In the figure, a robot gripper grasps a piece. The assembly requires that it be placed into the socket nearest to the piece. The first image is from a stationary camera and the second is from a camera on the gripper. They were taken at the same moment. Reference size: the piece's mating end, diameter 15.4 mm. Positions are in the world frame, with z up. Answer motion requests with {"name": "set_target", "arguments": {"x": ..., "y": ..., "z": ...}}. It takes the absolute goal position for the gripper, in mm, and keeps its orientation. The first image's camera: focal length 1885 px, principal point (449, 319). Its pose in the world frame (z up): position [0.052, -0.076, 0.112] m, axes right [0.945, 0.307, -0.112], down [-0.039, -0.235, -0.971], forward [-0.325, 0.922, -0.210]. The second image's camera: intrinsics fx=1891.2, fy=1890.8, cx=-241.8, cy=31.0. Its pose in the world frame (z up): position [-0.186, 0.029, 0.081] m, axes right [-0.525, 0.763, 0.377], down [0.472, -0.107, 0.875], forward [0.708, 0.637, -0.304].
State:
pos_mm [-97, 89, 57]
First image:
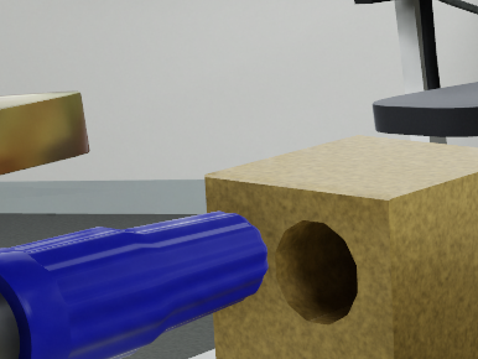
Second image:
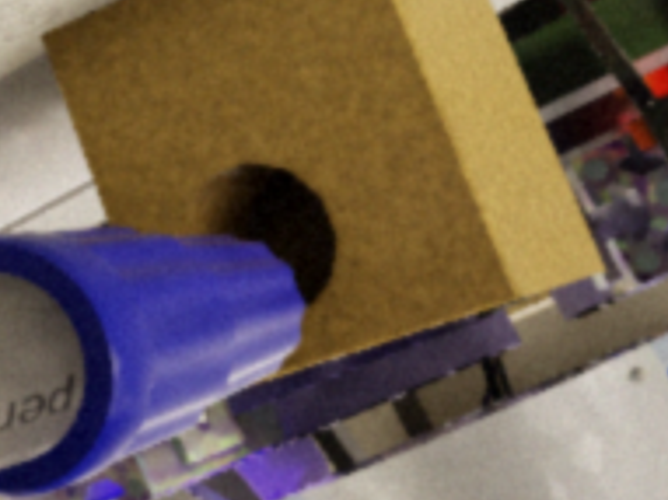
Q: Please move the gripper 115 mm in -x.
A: {"name": "set_target", "arguments": {"x": -212, "y": 89, "z": 57}}
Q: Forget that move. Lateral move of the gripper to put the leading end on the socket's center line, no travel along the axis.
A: {"name": "set_target", "arguments": {"x": -96, "y": 89, "z": 51}}
